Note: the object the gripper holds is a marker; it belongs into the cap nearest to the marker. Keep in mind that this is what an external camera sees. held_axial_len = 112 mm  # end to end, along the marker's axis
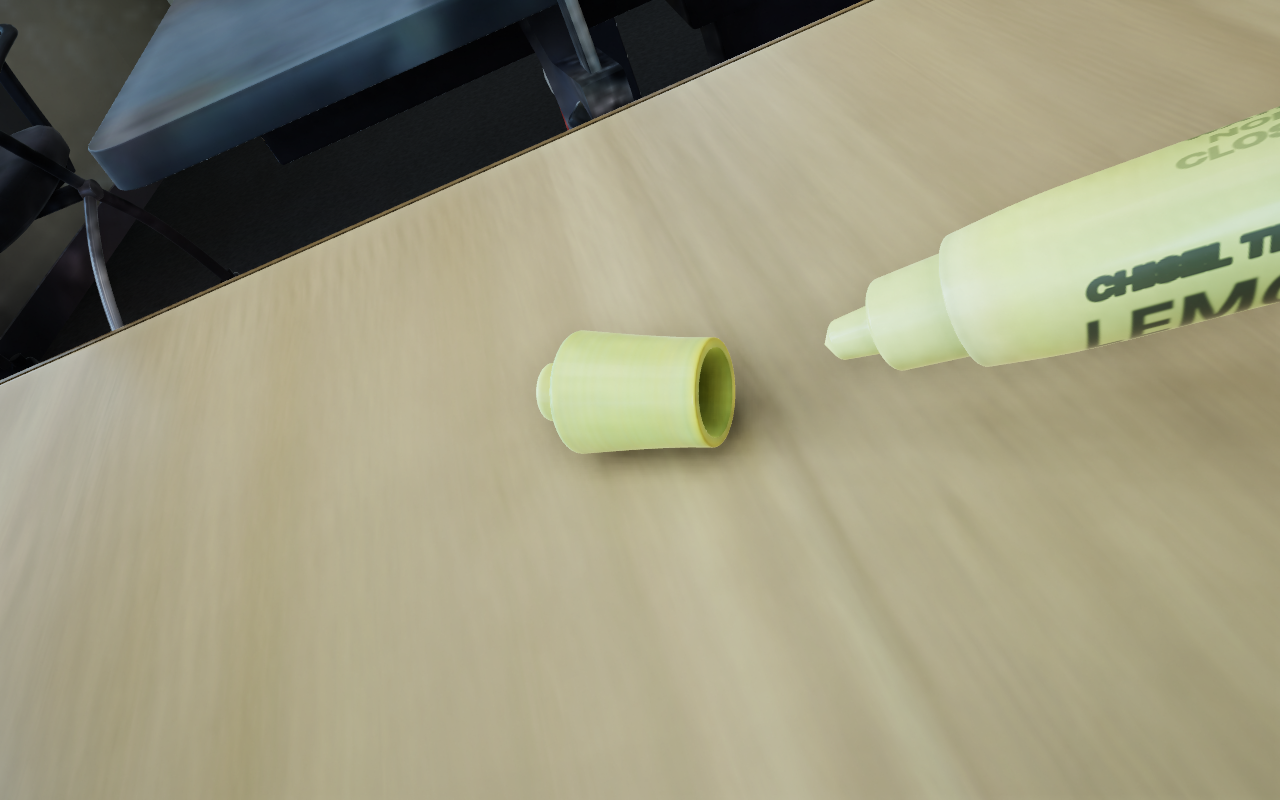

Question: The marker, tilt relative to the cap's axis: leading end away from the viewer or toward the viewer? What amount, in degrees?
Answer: Away, 13 degrees
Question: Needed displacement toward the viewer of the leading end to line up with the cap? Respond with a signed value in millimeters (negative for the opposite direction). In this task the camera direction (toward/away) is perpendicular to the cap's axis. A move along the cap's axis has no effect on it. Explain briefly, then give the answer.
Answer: Leading end at x=824, y=344, cap at x=716, y=392
Gap along the axis ≈ 17.4 mm
Pushed straight in, it lands at x=699, y=347
Its miss has a component of 16.4 px toward the viewer
Scale that way ≈ 2.74 px/mm
Offset = 16.4 / 2.74 = 6.0 mm
Answer: -6.0
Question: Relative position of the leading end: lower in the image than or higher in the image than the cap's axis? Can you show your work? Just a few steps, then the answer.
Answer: Leading end at x=824, y=344, cap at x=716, y=392
Gap along the axis ≈ 17.4 mm
Pushed straight in, it lands at x=699, y=347
Its miss has a component of 45.0 px toward the top of the picture
Scale that way ≈ 7.19 px/mm
Offset = 45.0 / 7.19 = 6.3 mm
Answer: Higher
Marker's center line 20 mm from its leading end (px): x=976, y=297
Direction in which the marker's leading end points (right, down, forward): [-0.75, 0.23, 0.62]
